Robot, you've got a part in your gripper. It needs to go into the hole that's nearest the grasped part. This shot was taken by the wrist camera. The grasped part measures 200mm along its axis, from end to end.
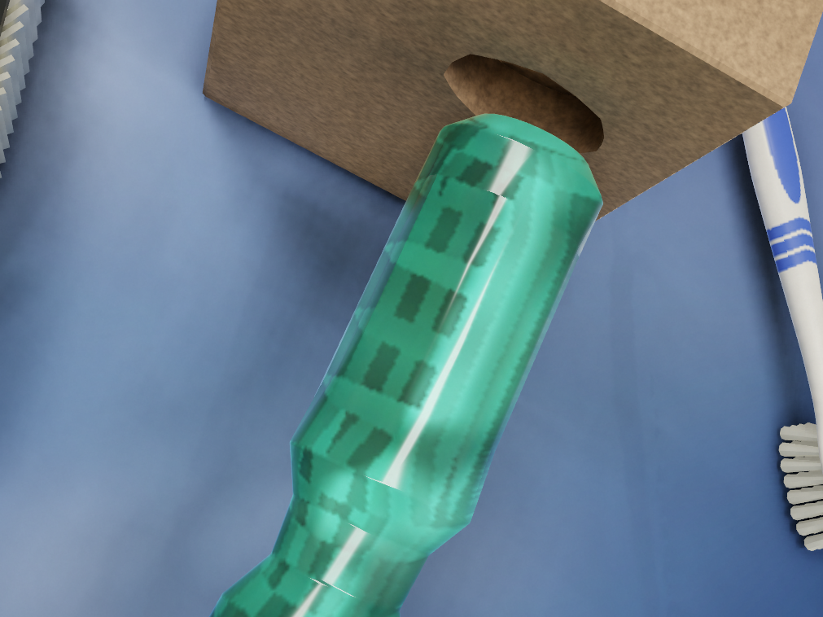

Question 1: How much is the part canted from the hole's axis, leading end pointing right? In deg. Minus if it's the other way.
0.4
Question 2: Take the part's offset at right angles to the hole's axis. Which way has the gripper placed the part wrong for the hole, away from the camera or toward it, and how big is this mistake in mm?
Toward the camera, 8.1 mm.
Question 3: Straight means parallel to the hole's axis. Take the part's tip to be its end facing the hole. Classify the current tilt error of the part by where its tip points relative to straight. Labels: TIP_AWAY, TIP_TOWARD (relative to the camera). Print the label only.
TIP_TOWARD
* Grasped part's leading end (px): (532, 143)
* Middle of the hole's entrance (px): (526, 107)
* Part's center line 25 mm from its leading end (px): (461, 306)
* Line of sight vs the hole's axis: 60.5 degrees
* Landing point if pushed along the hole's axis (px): (556, 88)
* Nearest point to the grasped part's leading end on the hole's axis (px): (503, 159)
